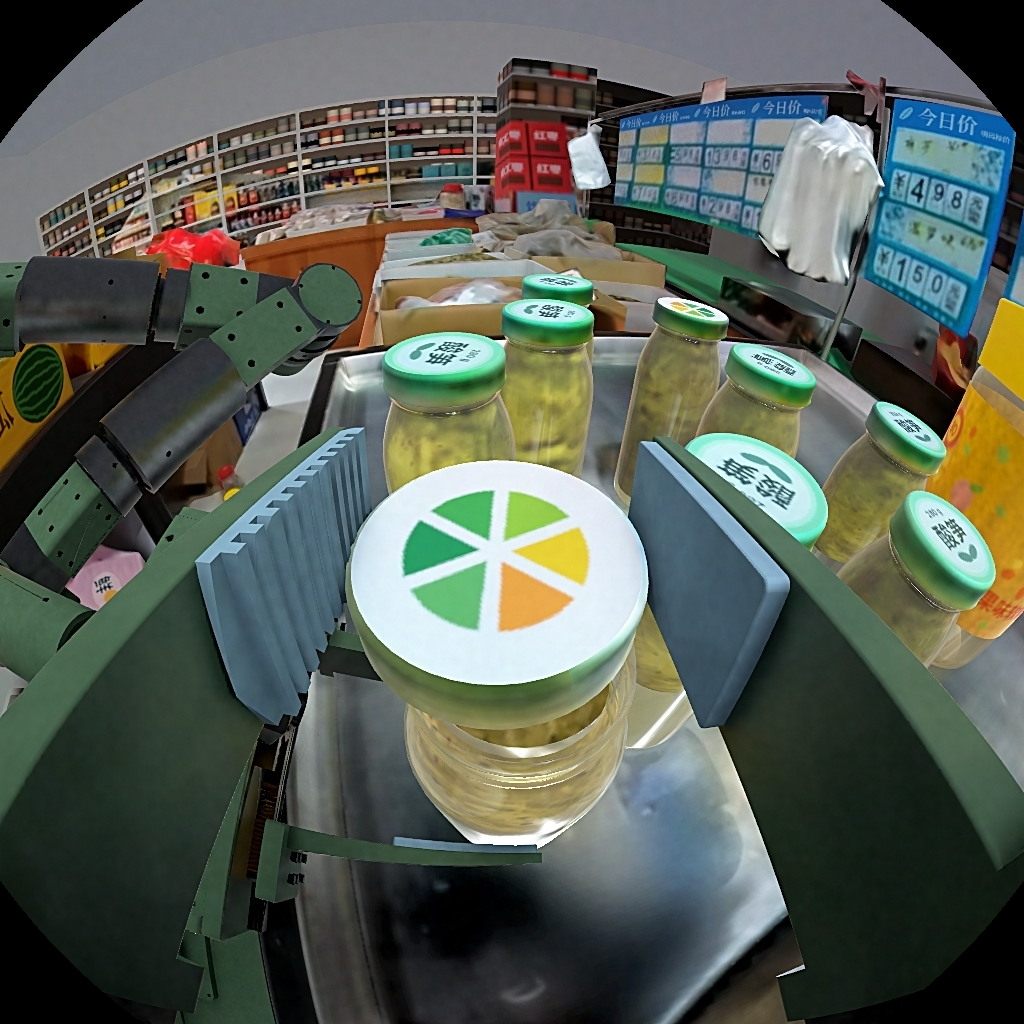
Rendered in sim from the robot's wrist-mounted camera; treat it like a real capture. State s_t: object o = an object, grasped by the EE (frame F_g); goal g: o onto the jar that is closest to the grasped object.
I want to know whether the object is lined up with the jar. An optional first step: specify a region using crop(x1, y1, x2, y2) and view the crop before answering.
crop(320, 330, 820, 830)
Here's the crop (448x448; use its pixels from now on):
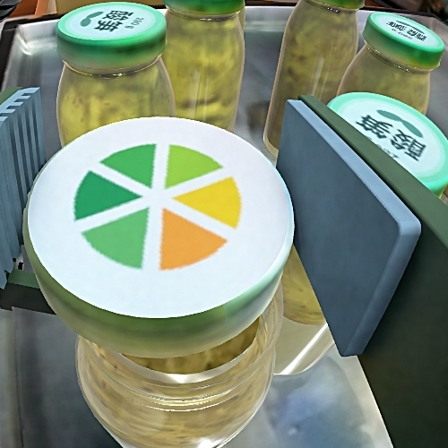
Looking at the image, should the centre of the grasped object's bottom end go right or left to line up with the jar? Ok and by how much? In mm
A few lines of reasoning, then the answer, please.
Bottom at (158, 237), jar at (181, 285)
Gap along the axis ≈ 6.8 mm
Pushed straight on, it lands at (158, 256)
Its miss has a component of 23.5 px left
Scale that way ≈ 4.67 px/mm
Offset = 23.5 / 4.67 = 5.0 mm
Answer: Right, 5.0 mm
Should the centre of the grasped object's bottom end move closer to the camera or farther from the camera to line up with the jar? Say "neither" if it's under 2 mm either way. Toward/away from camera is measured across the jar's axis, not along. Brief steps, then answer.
Bottom at (158, 237), jar at (181, 285)
Gap along the axis ≈ 6.8 mm
Pushed straight on, it lands at (158, 256)
Its miss has a component of 28.8 px farther from the camera
Scale that way ≈ 3.93 px/mm
Offset = 28.8 / 3.93 = 7.3 mm
Answer: Closer
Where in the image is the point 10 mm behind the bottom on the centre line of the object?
(157, 206)
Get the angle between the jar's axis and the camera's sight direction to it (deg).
29 degrees
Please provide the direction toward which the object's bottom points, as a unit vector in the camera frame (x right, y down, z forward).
[-0.01, 0.73, 0.68]
